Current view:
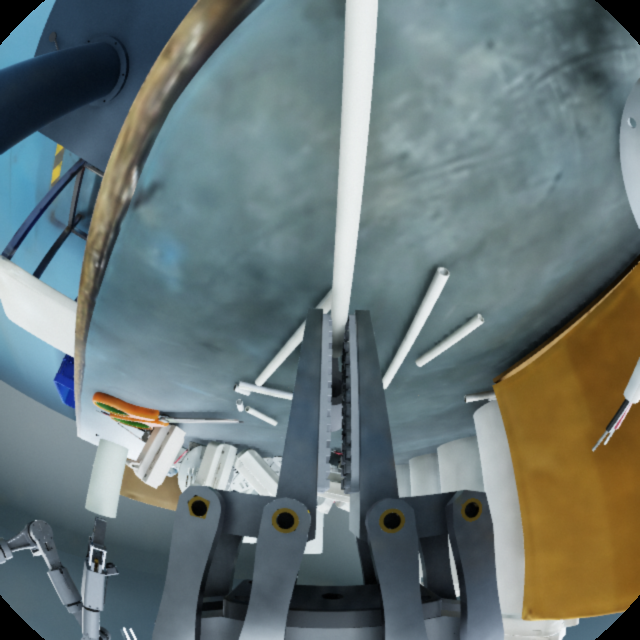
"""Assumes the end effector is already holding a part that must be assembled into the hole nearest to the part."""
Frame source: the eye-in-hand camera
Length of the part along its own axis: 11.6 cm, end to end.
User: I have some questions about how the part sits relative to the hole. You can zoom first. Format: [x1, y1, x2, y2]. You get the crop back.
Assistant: [260, 290, 400, 430]
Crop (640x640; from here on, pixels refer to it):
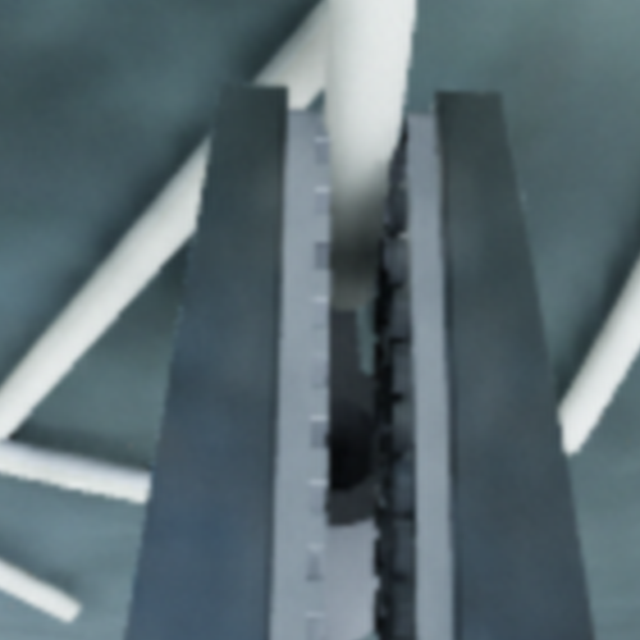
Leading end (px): [345, 283]
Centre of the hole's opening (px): [333, 444]
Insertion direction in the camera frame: [0.01, 0.62, 0.79]
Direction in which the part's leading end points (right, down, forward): [-0.01, 0.62, 0.78]
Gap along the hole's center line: 24 mm
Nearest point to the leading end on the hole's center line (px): [340, 320]
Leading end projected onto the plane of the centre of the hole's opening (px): [337, 411]

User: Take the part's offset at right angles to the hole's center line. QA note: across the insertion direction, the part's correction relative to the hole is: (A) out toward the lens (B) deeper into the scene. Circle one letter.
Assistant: A

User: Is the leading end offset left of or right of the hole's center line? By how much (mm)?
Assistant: 0 mm
